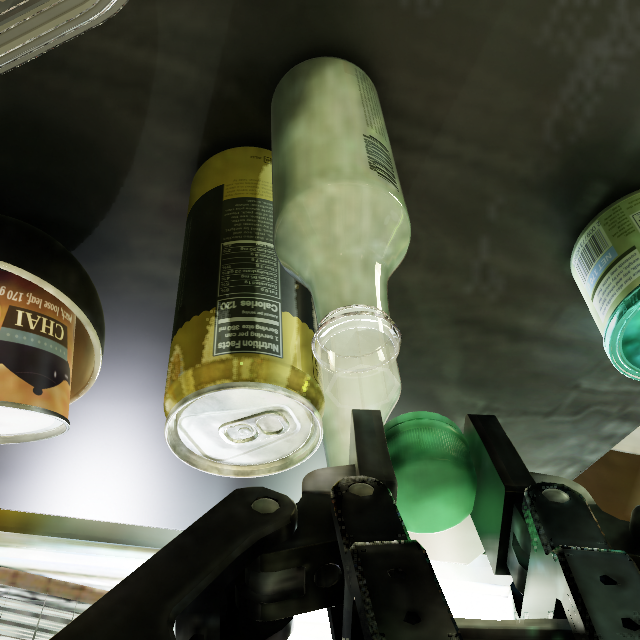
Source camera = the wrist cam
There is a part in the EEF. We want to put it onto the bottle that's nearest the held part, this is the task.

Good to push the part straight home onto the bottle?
Not yet. Tilt the part's tail end 20° away from the camera, pivoting on its leading end. Move the part 12.2 mm left and 5.3 mm toward the camera. Then slide it straight on.
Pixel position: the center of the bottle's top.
(362, 388)
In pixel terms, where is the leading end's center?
(418, 450)
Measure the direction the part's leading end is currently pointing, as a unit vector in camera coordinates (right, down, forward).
[0.01, -0.44, 0.90]
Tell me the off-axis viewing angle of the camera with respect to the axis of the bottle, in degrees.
52
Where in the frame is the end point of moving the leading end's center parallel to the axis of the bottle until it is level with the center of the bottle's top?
(407, 393)
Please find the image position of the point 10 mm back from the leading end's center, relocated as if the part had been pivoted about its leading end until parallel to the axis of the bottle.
(424, 484)
